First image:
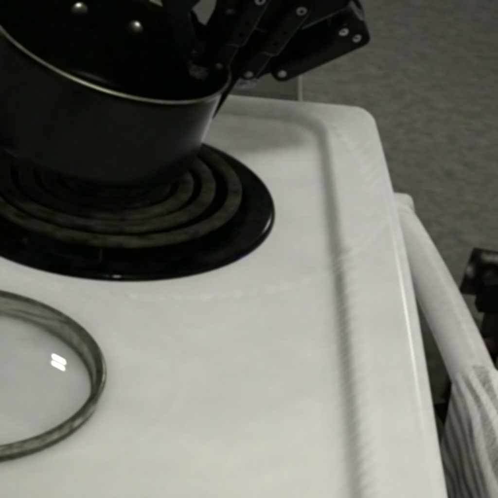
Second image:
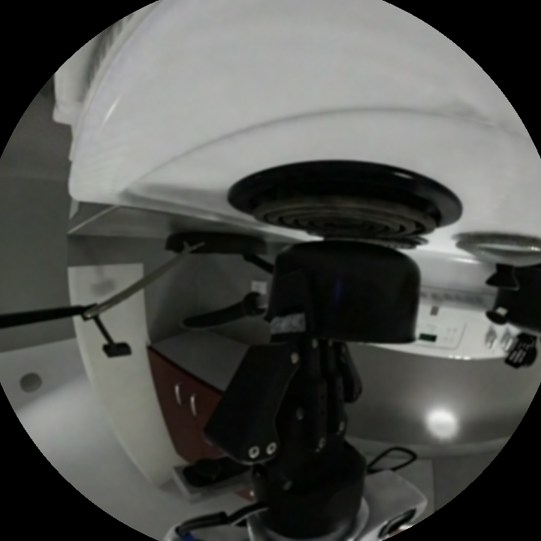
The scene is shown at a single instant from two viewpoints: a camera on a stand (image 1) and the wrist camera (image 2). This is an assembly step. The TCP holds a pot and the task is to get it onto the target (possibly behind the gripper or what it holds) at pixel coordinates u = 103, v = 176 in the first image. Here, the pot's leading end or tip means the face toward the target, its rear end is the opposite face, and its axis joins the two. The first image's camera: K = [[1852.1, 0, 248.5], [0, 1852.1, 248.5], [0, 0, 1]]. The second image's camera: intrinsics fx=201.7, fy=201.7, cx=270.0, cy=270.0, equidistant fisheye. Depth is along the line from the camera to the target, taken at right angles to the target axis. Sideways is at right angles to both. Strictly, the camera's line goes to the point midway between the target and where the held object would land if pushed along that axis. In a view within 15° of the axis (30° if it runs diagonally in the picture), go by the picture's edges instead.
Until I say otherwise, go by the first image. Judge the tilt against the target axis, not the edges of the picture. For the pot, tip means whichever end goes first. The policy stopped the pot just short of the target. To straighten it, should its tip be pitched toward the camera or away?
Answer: Its tip should be pitched toward the camera.
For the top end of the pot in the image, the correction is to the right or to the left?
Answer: left
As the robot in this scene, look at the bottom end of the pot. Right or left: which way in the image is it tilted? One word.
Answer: left
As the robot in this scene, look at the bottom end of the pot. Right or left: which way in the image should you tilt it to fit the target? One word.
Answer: right
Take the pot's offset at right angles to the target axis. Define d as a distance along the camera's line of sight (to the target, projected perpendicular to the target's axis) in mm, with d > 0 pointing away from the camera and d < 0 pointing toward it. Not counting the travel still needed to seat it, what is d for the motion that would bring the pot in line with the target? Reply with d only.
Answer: 4
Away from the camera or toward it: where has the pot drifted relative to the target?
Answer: Toward it
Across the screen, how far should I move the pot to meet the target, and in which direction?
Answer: 17 mm to the right
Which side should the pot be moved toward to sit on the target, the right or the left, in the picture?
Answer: right
